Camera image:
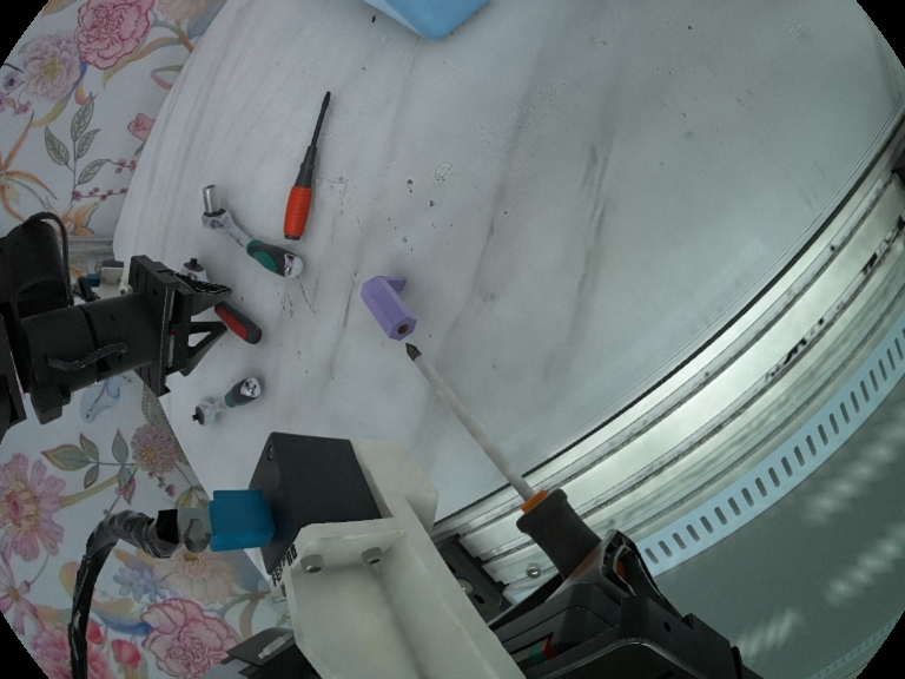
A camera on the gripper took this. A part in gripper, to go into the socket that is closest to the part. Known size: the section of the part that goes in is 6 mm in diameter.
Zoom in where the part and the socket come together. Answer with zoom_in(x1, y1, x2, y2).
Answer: zoom_in(350, 300, 470, 420)
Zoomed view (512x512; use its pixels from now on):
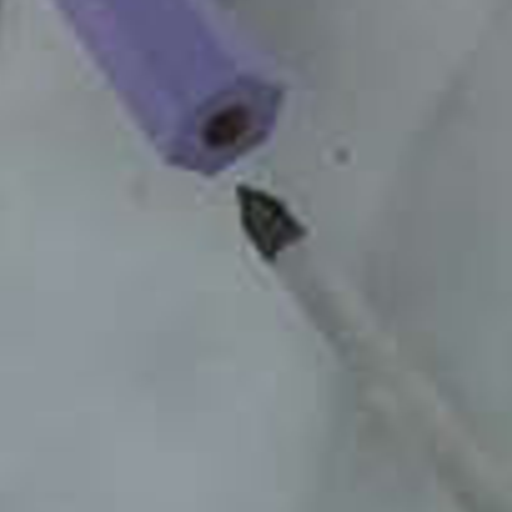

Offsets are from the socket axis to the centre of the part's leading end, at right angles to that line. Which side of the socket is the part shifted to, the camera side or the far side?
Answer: The far side, 3.3 mm.

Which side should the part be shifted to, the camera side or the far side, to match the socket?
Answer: The camera side, 3.3 mm.

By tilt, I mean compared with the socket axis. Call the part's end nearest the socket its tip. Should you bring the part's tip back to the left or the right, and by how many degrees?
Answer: The right, 2°

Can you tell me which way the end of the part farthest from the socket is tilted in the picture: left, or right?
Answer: Right

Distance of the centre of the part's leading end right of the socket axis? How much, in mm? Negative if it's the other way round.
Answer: -3.1

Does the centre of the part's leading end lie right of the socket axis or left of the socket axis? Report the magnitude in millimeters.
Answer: 3.1 mm left
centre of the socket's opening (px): (226, 126)
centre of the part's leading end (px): (240, 187)
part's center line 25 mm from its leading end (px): (353, 331)
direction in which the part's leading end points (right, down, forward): [-0.59, -0.67, 0.45]
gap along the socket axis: 6.5 mm
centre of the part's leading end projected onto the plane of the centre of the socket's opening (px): (215, 152)
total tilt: 2°
